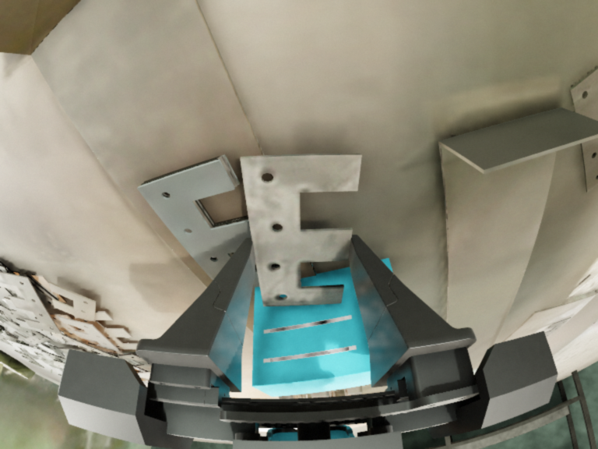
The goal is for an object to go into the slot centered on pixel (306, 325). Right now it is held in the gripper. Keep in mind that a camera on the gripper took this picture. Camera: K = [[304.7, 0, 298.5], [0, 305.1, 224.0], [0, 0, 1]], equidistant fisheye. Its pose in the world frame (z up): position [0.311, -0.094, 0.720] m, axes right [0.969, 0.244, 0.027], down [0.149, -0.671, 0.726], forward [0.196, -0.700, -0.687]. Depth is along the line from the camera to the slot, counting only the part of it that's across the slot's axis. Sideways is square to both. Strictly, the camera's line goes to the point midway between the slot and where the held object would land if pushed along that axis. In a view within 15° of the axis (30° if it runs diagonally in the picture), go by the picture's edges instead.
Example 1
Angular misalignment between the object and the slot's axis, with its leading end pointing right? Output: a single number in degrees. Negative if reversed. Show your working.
Leading end at (302, 304)
50 mm back along its center line: (302, 248)
If it were straight, that would be at (275, 258)
The difference has a component of 28.7 px right
At about 2.0 px/mm, that's 28.7 / 2.0 = 14.4 mm
Its rear end leans asin(14.4 / 50) = 17° that way, so its leading end points left
So: -17
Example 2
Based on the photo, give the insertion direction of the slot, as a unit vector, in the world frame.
[0.51, -0.86, 0.00]
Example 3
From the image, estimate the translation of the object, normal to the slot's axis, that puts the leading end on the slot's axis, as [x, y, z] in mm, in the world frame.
[-0.7, -0.4, 9.4]
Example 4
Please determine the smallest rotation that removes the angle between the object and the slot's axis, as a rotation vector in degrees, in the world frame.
[5, 3, 16]
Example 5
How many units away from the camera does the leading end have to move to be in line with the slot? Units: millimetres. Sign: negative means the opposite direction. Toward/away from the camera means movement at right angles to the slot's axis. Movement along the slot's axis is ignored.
-8.0
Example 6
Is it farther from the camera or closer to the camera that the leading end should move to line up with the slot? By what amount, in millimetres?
8.0 mm closer
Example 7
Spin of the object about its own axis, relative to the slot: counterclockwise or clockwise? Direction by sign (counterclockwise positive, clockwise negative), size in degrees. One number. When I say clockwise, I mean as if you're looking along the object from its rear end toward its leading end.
0
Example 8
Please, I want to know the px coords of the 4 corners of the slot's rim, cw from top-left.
(269, 329), (344, 316), (344, 319), (269, 332)
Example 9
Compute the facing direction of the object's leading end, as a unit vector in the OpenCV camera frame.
[0.01, 0.76, 0.65]
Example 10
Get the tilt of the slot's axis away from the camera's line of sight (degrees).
28
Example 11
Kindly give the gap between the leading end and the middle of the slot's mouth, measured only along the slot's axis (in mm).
11.2
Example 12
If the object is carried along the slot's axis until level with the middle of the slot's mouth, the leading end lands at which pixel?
(307, 312)
